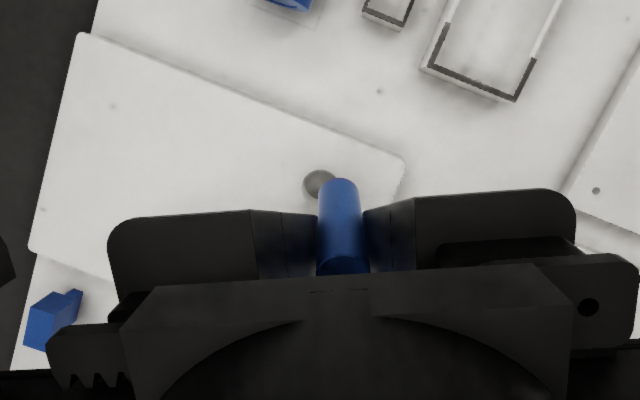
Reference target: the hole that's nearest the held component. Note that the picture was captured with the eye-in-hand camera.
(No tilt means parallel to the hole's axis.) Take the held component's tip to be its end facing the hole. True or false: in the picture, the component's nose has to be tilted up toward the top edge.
False
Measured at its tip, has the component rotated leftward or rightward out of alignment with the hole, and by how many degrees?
Leftward, 2°
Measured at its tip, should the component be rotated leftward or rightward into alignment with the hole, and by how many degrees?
Rightward, 2°
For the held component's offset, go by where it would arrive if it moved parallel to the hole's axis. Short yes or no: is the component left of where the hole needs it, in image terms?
No
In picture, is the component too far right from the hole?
Yes
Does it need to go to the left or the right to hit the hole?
left
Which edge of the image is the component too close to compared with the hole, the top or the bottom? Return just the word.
top
